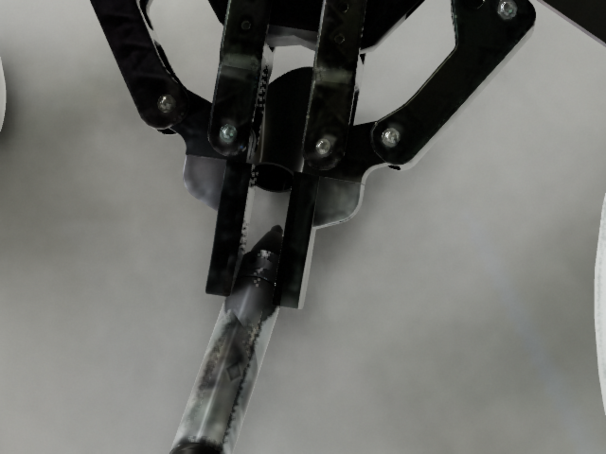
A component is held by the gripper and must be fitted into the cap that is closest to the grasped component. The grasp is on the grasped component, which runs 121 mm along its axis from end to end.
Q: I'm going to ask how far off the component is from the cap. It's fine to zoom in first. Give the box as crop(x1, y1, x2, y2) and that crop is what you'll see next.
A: crop(230, 140, 410, 320)
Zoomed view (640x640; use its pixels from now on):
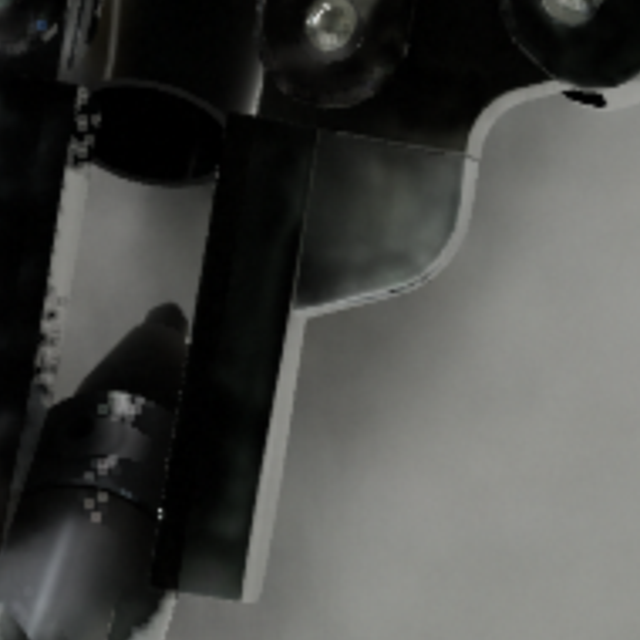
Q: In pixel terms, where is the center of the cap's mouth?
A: [149, 133]
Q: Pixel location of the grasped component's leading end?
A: [172, 307]
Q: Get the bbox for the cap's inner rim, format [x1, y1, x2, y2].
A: [70, 85, 229, 180]
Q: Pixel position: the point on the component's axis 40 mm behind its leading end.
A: [76, 589]
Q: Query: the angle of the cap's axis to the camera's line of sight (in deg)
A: 57 degrees
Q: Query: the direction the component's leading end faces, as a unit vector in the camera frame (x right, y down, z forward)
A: [0.18, -0.55, 0.81]
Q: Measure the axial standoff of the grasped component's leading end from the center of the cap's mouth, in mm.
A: 16.6 mm
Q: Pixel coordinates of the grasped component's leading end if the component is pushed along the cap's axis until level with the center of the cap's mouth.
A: [211, 143]
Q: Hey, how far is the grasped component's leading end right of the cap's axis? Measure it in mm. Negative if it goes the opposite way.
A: 5.2
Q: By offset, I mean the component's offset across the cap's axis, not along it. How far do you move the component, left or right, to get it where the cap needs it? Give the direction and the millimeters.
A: 5.2 mm left
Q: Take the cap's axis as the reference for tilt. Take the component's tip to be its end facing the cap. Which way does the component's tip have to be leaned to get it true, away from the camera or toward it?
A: Toward
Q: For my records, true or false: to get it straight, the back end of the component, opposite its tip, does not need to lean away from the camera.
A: False
